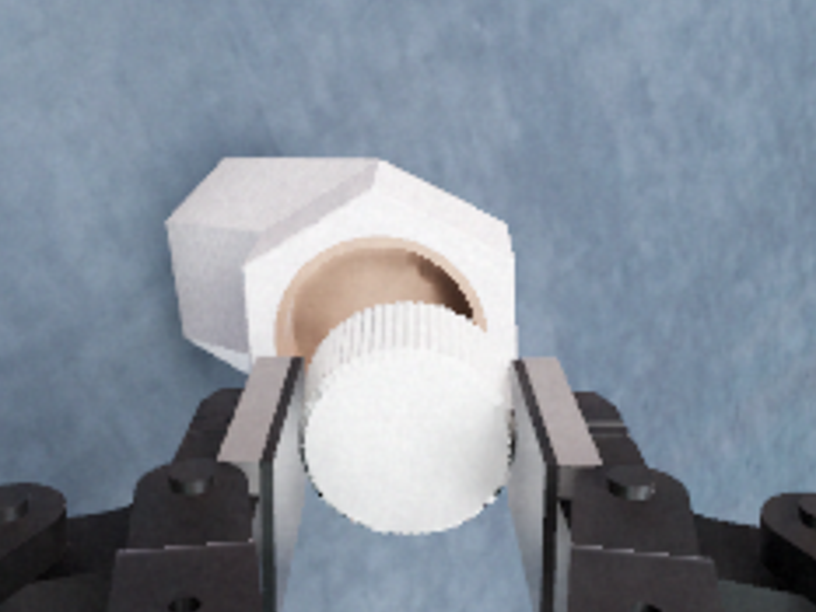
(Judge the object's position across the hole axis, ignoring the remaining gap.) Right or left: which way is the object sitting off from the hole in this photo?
right
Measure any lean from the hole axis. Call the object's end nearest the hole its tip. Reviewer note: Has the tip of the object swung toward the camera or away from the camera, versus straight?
The tip has swung 7° toward the camera.
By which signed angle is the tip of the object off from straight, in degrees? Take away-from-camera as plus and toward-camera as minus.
-7°
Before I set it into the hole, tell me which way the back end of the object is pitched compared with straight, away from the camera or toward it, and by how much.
Away from the camera by 7°
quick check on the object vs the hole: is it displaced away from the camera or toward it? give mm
toward the camera, 1.1 mm
